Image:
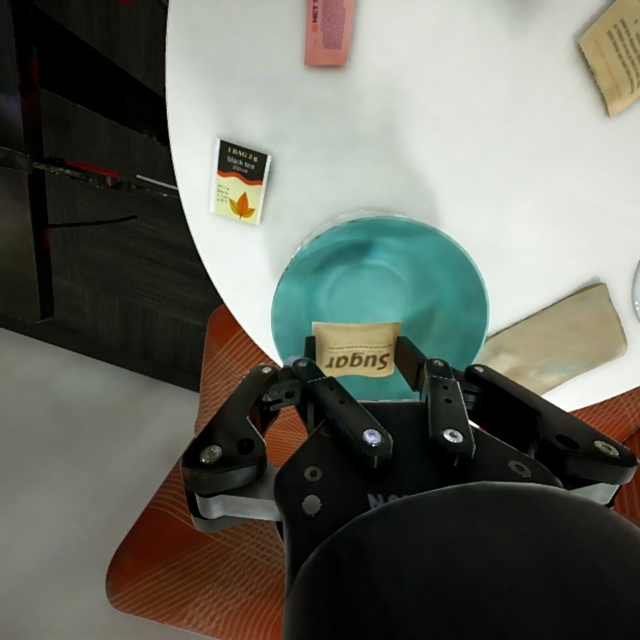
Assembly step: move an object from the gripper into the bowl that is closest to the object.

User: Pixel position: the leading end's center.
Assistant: (354, 352)

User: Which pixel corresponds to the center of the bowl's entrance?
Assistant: (374, 331)

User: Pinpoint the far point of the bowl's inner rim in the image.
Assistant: (386, 412)

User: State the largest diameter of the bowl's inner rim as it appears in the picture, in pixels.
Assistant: 214

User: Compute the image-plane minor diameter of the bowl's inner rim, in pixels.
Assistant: 192

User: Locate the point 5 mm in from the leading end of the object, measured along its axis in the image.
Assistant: (355, 355)

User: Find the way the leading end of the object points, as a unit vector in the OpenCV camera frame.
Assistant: [-0.03, -0.35, 0.94]

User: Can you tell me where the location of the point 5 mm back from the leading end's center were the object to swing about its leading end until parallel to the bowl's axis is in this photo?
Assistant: (354, 356)

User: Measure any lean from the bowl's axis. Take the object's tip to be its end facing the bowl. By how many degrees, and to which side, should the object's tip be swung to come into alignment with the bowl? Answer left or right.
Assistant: 8 degrees, right

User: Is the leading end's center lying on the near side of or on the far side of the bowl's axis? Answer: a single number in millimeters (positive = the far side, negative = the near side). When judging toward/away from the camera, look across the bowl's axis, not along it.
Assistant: 5

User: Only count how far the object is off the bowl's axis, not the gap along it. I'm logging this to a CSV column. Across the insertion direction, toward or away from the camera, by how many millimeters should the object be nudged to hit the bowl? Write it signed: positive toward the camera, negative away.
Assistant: 5

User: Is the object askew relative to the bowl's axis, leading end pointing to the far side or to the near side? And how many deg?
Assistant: 0°
